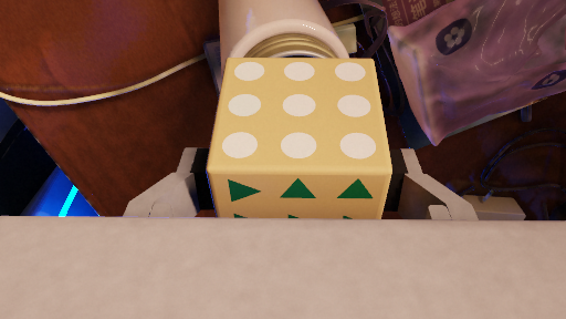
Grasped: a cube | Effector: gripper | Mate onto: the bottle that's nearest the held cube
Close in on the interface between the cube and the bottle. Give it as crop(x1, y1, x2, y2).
crop(140, 0, 420, 280)
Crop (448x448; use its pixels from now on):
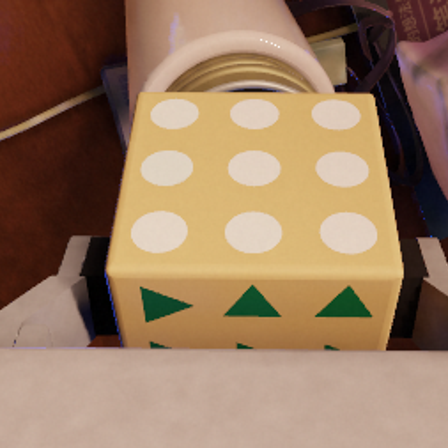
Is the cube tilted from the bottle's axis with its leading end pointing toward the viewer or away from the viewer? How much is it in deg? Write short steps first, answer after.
Leading end at (253, 177)
50 mm back along its center line: (252, 329)
If it were straight, that would be at (290, 296)
The difference has a component of 26.1 px away from the viewer
At about 3.36 px/mm, that's 26.1 / 3.36 = 7.8 mm
Its tail end leans asin(7.8 / 50) = 9° that way, so its leading end points toward the viewer
Answer: Toward, 9 degrees
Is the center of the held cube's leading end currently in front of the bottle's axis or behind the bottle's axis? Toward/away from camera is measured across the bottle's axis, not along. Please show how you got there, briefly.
Leading end at (253, 177), bottle at (247, 170)
Gap along the axis ≈ 11.4 mm
Pushed straight on, it lands at (247, 156)
Its miss has a component of 13.1 px toward the viewer
Scale that way ≈ 3.03 px/mm
Offset = 13.1 / 3.03 = 4.3 mm
Answer: In front
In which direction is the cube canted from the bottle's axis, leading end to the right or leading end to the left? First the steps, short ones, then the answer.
Leading end at (253, 177)
50 mm back along its center line: (252, 329)
If it were straight, that would be at (290, 296)
The difference has a component of 46.5 px to the left
At about 4.55 px/mm, that's 46.5 / 4.55 = 10.2 mm
Its tail end leans asin(10.2 / 50) = 12° that way, so its leading end points to the right
Answer: Right
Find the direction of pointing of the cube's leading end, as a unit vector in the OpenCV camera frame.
[0.03, -0.75, 0.66]
